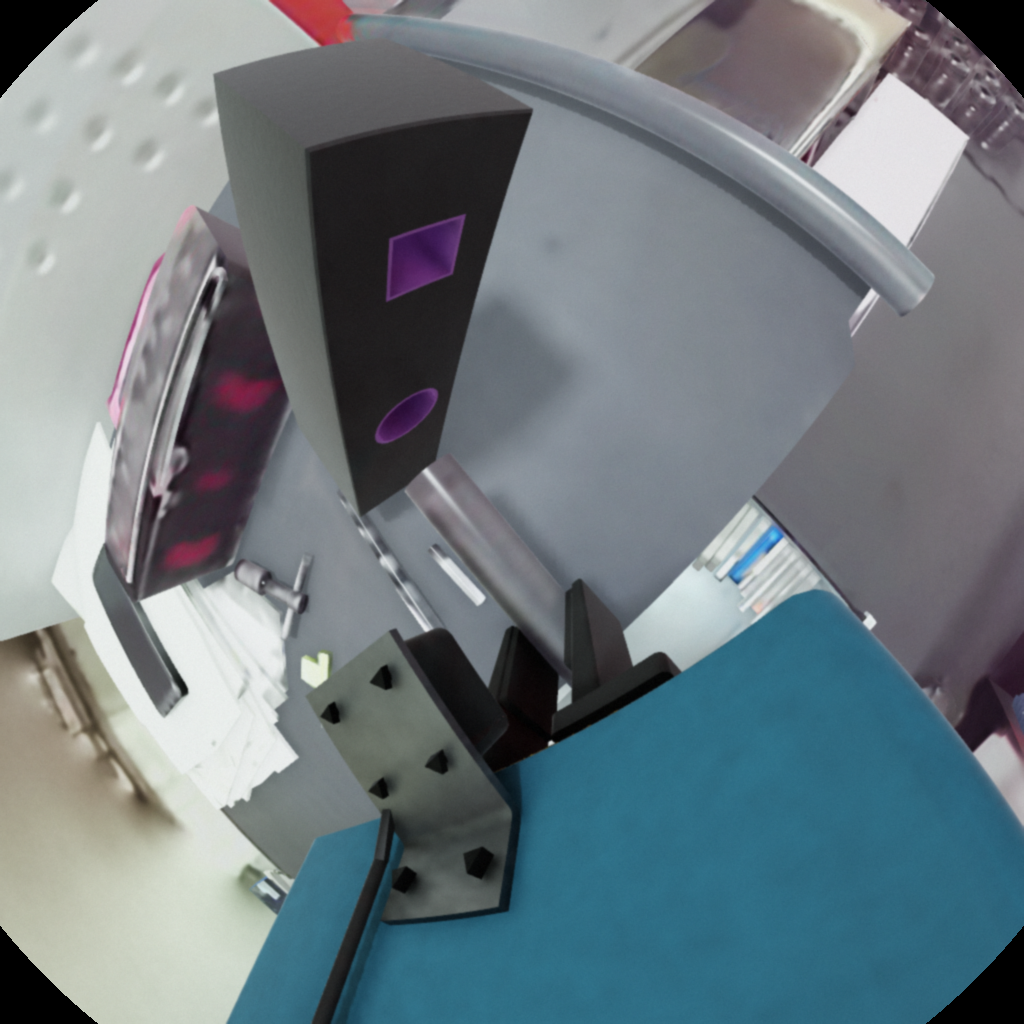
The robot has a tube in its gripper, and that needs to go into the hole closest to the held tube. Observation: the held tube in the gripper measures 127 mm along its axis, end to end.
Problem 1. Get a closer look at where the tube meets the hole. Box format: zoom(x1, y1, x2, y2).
zoom(250, 380, 560, 690)
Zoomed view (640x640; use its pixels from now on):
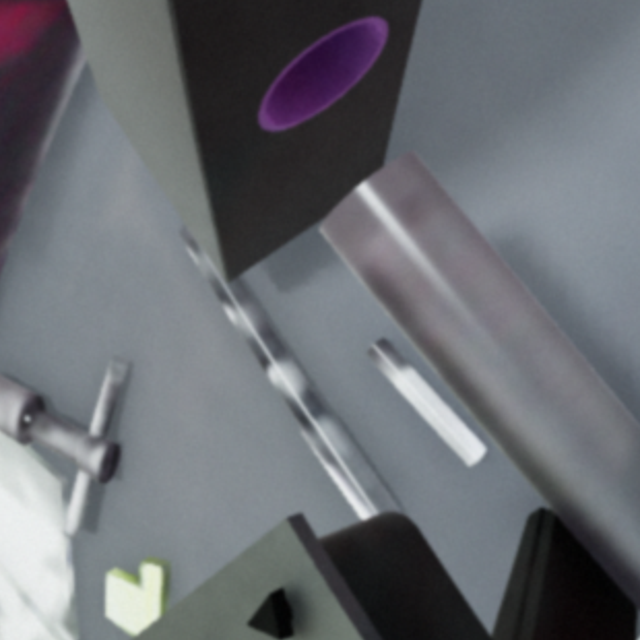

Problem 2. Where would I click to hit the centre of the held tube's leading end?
(361, 185)

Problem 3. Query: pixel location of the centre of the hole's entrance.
(324, 75)

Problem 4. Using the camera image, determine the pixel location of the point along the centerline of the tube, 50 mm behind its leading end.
(553, 418)

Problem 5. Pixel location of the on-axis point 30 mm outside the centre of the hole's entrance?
(427, 206)

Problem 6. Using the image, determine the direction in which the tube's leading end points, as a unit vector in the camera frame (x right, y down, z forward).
[-0.63, -0.77, -0.02]

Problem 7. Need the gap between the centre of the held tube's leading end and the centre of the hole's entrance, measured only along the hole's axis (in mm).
21 mm

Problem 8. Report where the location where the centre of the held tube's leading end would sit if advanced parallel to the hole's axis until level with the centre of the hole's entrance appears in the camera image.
(292, 94)

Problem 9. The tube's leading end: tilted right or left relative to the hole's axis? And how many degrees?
Left, 1°

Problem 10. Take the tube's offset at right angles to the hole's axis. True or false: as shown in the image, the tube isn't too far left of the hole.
False

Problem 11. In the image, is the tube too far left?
Yes

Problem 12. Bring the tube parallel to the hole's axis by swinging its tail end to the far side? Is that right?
No

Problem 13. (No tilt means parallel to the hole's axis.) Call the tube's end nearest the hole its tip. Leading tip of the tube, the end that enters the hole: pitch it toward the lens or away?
Away

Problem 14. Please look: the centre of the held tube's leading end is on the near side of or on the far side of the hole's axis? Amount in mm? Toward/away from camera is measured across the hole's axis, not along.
Near side, 2 mm
